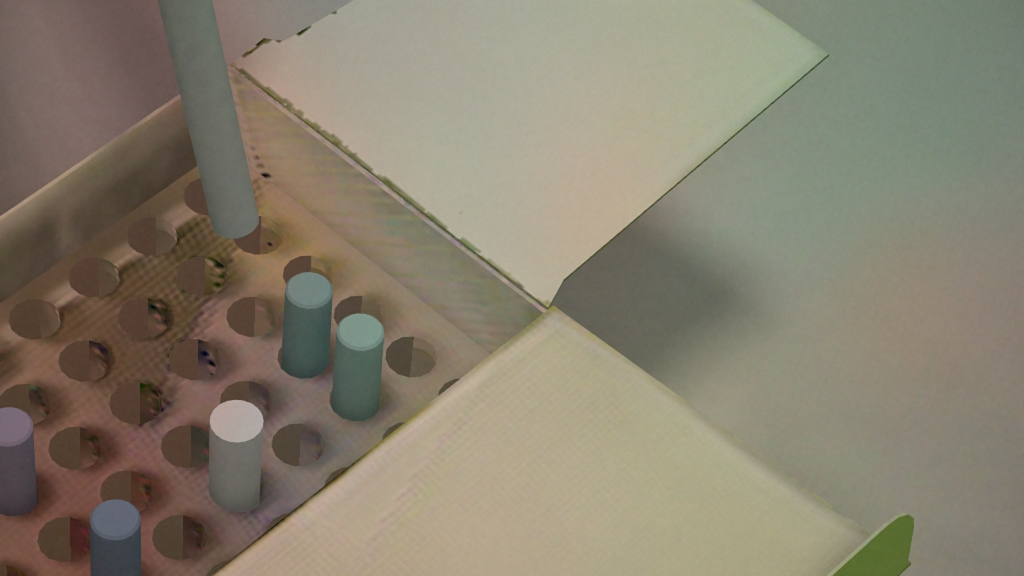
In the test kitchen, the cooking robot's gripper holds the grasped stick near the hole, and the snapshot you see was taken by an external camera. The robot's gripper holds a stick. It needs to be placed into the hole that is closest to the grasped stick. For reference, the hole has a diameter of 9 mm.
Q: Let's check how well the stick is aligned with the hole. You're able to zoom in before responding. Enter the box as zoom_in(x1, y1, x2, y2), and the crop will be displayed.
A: zoom_in(50, 10, 430, 390)
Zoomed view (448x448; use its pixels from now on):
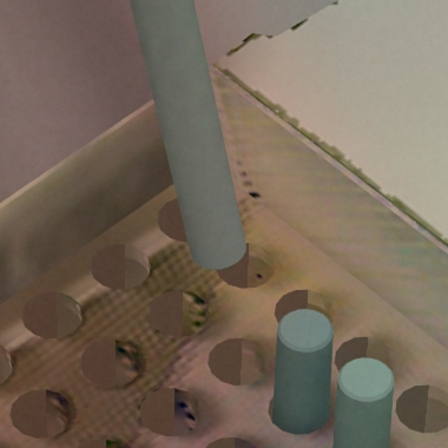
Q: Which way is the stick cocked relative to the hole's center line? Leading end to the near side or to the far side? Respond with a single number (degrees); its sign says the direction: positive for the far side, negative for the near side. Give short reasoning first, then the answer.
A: If it were straight, the stick would be seen about 41° from end-on
It's seen about 50° from end-on
Its top leans 50 - 41 = 9° to the far side, so its leading end points to the near side
So: -9
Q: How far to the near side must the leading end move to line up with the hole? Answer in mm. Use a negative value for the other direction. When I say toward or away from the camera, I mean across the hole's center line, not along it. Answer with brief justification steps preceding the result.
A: Leading end at [219, 253], hole at [238, 361]
Gap along the axis ≈ 22.1 mm
Pushed straight in, it lands at [216, 352]
Its miss has a component of 8.4 px to the far side
Scale that way ≈ 5.33 px/mm
Offset = 8.4 / 5.33 = 1.6 mm
So: 1.6
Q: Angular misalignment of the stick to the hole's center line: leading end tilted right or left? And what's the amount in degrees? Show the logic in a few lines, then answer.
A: Leading end at [219, 253]
30 mm back along its center line: [181, 88]
If it were straight, that would be at [223, 108]
The difference has a component of 42.9 px left
At about 7.4 px/mm, that's 42.9 / 7.4 = 5.8 mm
Its top leans asin(5.8 / 30) = 11° that way, so its leading end points right
So: right, 11 degrees
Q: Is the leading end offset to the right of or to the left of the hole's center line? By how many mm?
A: left, 3.2 mm
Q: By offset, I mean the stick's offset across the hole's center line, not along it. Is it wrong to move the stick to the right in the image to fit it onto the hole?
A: No
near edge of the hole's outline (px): [237, 385]
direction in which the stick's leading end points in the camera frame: [0.12, 0.73, 0.67]
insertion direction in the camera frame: [-0.08, 0.64, 0.77]
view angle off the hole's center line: 39 degrees
